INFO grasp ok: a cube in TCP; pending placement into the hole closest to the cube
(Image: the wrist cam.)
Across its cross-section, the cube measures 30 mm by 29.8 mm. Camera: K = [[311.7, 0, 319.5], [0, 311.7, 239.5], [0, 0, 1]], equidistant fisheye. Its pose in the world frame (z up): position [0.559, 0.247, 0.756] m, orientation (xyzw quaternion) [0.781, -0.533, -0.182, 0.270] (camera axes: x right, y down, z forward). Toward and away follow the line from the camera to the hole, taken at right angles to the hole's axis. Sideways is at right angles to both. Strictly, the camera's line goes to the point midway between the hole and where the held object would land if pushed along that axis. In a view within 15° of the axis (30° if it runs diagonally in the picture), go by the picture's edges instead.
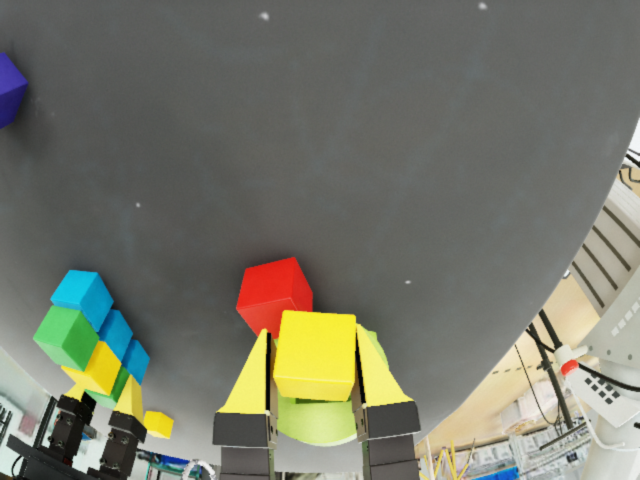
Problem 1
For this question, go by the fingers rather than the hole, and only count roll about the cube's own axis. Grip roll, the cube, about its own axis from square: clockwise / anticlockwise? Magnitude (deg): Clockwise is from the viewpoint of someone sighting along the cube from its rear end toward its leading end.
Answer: clockwise, 6°

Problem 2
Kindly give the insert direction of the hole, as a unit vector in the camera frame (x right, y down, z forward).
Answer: [0.10, 0.65, 0.76]

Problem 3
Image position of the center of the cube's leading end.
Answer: x=316, y=369

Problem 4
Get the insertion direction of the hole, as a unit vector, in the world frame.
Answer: [-0.87, -0.45, -0.20]

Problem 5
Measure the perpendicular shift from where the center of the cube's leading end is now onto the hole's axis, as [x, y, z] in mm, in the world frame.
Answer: [0.3, 0.4, -2.1]

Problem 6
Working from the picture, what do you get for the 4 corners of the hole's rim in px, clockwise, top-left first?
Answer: x=290, y=349, x=347, y=346, x=351, y=401, x=289, y=404

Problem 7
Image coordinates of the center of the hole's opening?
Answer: x=319, y=375

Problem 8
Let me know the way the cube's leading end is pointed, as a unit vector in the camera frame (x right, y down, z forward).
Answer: [-0.01, 0.68, 0.74]

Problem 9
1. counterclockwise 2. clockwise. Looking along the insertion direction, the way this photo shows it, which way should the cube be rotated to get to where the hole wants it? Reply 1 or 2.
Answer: 1

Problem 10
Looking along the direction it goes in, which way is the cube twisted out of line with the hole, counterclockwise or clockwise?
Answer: It's twisted 6° clockwise out of line.

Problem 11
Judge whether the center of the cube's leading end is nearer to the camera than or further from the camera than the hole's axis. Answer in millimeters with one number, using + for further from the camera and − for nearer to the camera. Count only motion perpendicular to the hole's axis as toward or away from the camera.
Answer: -2.1

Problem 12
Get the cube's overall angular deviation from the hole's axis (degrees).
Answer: 7°
